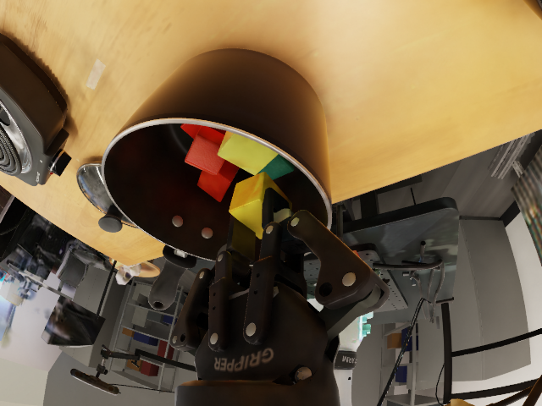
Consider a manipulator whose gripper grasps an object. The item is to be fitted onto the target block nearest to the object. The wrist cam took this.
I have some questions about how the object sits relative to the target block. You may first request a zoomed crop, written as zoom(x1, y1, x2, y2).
zoom(200, 100, 340, 240)
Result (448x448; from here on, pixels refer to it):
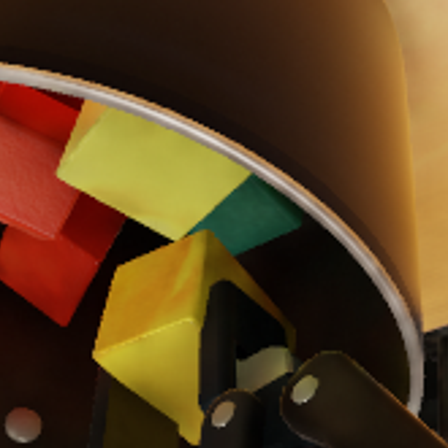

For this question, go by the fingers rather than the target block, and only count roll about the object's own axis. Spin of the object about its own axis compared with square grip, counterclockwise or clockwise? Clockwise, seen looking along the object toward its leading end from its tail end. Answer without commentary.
Clockwise

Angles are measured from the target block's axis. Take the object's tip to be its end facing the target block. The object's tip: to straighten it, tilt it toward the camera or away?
Toward, by 5.9°.

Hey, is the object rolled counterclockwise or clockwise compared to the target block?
Clockwise

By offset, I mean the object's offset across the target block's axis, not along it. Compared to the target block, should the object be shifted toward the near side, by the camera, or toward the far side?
Toward the far side, 2.6 mm.
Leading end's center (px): (208, 298)
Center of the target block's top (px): (224, 214)
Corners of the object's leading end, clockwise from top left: (114, 266), (207, 223), (297, 329), (208, 360)
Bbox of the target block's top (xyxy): [144, 154, 303, 265]
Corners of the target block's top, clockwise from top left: (144, 201), (231, 154), (303, 227), (217, 265)
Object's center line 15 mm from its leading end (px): (200, 343)
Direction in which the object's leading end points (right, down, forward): [0.10, -0.74, 0.66]
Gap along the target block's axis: 32.0 mm
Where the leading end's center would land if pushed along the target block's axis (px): (224, 207)
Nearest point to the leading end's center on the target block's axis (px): (207, 304)
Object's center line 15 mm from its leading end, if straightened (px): (199, 347)
